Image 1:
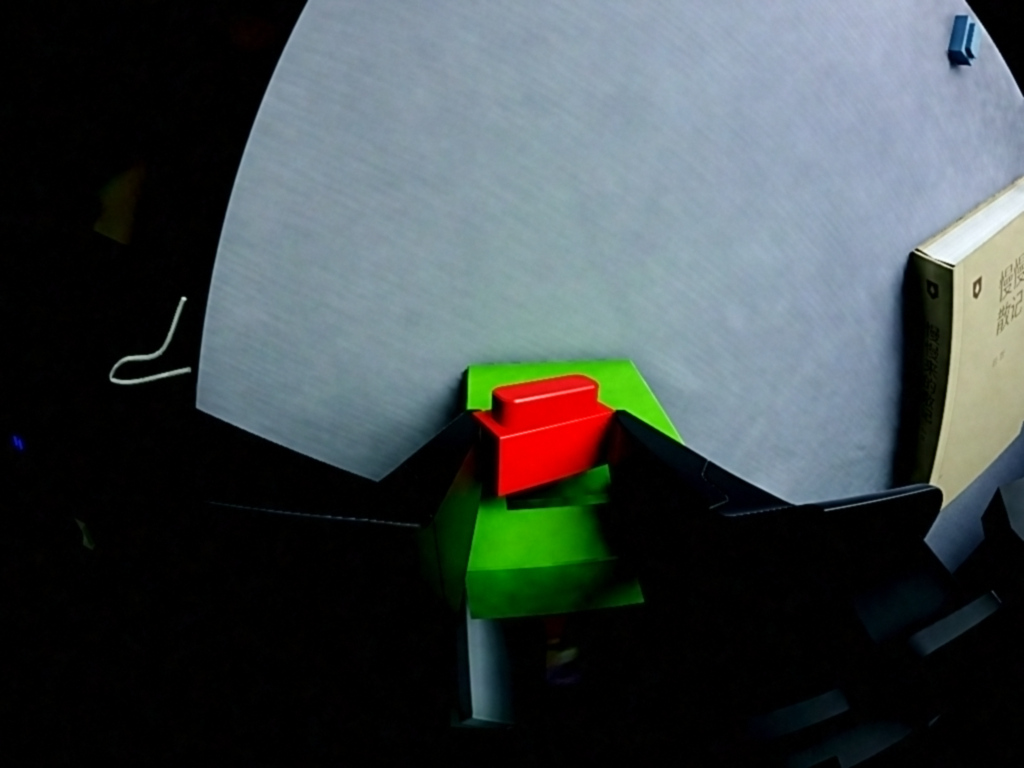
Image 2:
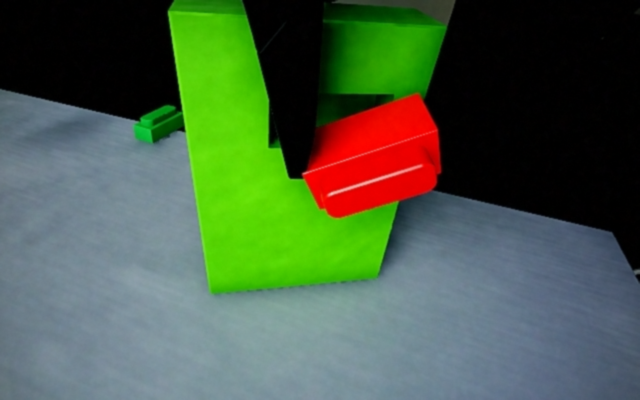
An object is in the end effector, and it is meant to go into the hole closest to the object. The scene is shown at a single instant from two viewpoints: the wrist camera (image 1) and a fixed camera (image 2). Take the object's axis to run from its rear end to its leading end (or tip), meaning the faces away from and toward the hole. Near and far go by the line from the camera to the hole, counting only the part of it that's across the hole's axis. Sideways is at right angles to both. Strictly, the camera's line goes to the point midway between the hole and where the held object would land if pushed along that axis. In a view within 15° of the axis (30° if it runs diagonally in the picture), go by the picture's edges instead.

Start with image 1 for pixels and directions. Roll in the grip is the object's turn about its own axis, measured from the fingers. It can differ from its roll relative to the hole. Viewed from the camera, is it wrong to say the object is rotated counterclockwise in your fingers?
No
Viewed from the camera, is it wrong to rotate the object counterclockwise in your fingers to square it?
Yes
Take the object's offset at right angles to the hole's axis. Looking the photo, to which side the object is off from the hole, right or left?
Left
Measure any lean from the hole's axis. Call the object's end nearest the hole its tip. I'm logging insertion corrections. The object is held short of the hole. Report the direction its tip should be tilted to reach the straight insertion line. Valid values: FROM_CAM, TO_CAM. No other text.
FROM_CAM
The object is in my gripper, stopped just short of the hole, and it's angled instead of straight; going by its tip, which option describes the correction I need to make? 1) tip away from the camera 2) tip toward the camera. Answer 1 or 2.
1
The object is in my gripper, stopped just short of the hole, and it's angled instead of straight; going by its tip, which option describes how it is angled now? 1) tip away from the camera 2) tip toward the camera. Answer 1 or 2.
2
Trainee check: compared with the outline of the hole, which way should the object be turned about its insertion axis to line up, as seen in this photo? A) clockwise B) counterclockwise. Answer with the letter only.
A
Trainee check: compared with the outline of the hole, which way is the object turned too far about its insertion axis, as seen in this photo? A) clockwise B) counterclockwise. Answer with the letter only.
B
